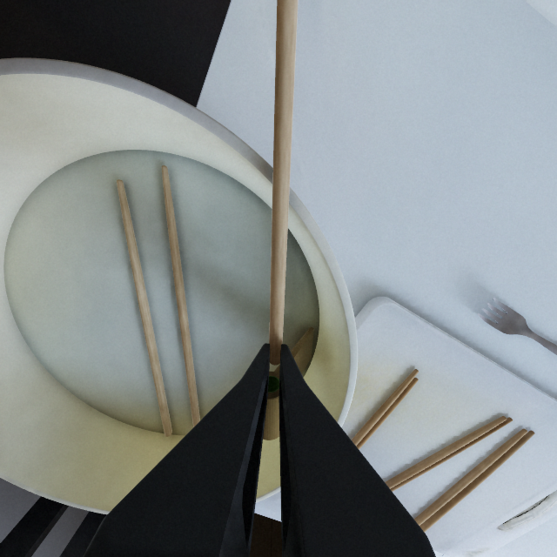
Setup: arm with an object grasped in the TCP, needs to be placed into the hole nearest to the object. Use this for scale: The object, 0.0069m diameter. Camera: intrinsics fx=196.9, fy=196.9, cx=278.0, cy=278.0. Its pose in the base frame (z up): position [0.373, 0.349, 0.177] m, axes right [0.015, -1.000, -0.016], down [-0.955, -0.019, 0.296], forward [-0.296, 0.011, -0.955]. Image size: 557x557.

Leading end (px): x=275, y=361
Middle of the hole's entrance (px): x=270, y=383
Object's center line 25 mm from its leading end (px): x=276, y=319
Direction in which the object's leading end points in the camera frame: [-0.03, 0.95, 0.30]
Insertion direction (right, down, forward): [-0.03, 0.95, 0.30]
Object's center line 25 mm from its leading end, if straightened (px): x=276, y=319
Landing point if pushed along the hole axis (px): x=274, y=383
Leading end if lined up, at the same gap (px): x=270, y=361

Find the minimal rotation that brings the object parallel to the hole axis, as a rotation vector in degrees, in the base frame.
[0, 0, 0]

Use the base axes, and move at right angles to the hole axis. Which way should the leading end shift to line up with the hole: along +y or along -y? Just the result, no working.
+y

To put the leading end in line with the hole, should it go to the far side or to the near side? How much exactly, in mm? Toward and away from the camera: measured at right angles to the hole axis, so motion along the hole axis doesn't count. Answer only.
0 mm

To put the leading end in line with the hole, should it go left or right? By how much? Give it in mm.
2 mm left

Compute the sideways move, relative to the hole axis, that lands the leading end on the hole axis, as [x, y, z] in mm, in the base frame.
[0.0, 2.4, -0.1]

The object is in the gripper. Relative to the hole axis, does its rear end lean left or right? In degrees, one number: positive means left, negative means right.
0
